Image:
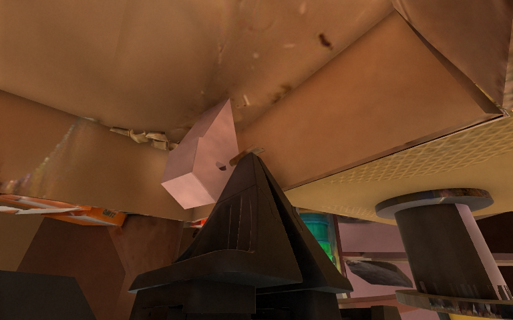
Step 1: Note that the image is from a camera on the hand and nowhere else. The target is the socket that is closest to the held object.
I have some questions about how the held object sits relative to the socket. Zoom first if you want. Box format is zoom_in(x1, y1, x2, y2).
zoom_in(190, 120, 290, 220)
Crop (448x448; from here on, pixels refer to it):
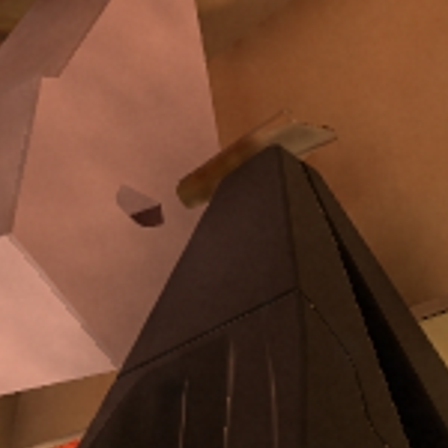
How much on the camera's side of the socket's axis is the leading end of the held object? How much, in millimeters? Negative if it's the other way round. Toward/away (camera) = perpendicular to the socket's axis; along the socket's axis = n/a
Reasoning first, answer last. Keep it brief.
Leading end at (180, 196), socket at (140, 208)
Gap along the axis ≈ 1.5 mm
Pushed straight in, it lands at (173, 199)
Its miss has a component of 34.6 px farther from the camera
Scale that way ≈ 4.85 px/mm
Offset = 34.6 / 4.85 = 7.1 mm
=> -7.1
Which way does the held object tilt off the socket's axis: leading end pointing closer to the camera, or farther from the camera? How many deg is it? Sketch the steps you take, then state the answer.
If it were straight, the held object would be seen about 50° from end-on
It's seen about 69° from end-on
Its rear end leans 69 - 50 = 19° farther from the camera, so its leading end points closer to the camera
=> Closer, 19 degrees
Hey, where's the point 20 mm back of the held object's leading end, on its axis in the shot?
(305, 134)
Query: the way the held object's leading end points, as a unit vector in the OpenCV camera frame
[-0.87, 0.43, 0.23]
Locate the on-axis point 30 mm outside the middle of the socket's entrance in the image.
(321, 145)
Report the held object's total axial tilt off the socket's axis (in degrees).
20 degrees
